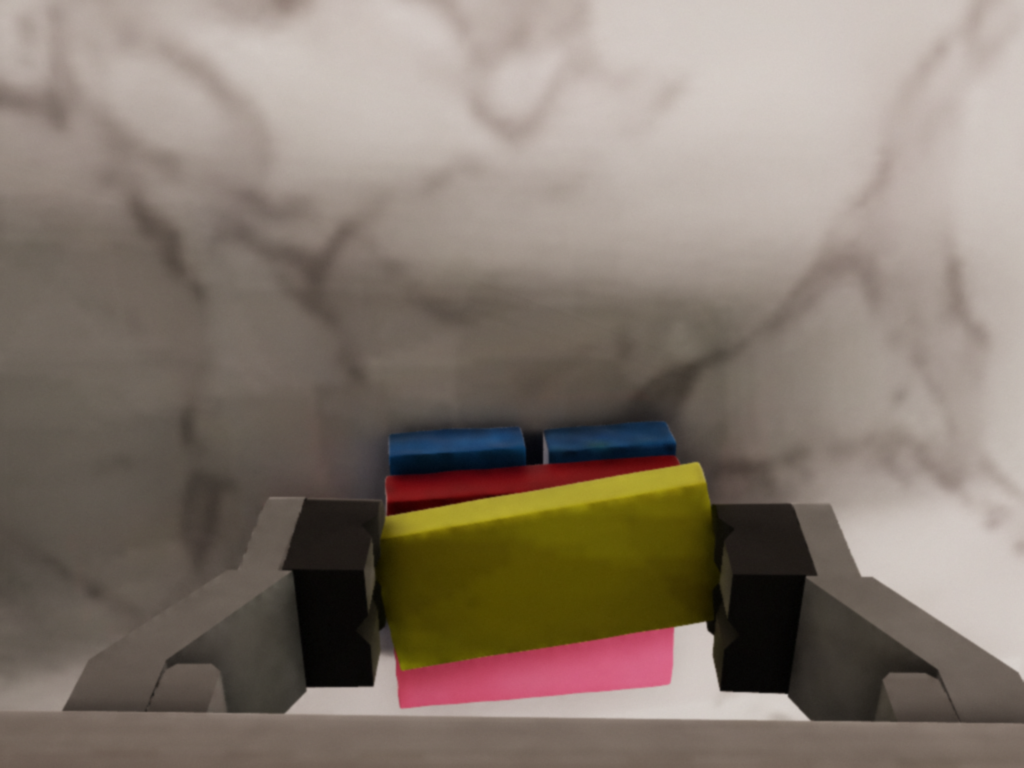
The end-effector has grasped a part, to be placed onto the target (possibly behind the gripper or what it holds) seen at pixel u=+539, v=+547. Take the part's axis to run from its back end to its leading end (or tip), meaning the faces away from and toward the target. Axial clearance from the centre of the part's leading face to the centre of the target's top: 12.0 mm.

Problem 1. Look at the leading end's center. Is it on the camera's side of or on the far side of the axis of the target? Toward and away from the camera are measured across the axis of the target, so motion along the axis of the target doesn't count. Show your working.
Leading end at [548, 554], target at [539, 547]
Gap along the axis ≈ 12.0 mm
Pushed straight on, it lands at [536, 504]
Its miss has a component of 42.4 px towards the camera
Scale that way ≈ 5.75 px/mm
Offset = 42.4 / 5.75 = 7.4 mm
So: camera's side
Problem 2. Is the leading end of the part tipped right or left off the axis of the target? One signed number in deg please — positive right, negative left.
6
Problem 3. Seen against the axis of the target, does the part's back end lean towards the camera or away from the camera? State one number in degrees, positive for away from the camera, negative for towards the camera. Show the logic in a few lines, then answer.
If it were straight, the part would be seen about 37° from end-on
It's seen about 28° from end-on
Its back end leans 37 - 28 = 9° towards the camera, so its leading end points away from the camera
So: -9
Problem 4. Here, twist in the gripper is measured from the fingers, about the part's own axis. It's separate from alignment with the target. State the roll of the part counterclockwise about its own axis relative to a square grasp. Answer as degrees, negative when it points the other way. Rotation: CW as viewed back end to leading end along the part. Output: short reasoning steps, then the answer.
Across its leading end, its midline runs from [389, 581] to [710, 527]
Square in the fingers, that would run from [385, 553] to [712, 556]
So it's rolled about 11° counterclockwise
So: 11
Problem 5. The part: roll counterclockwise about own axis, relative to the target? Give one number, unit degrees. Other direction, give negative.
10
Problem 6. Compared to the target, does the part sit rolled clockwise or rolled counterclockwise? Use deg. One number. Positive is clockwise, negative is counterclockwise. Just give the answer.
-10
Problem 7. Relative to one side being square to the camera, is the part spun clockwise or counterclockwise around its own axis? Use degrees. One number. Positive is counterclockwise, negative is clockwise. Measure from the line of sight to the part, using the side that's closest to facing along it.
10
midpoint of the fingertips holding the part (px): [546, 537]
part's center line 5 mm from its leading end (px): [548, 573]
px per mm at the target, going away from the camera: 5.6
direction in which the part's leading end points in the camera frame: [0.02, -0.33, 0.94]
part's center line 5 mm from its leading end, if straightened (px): [553, 578]
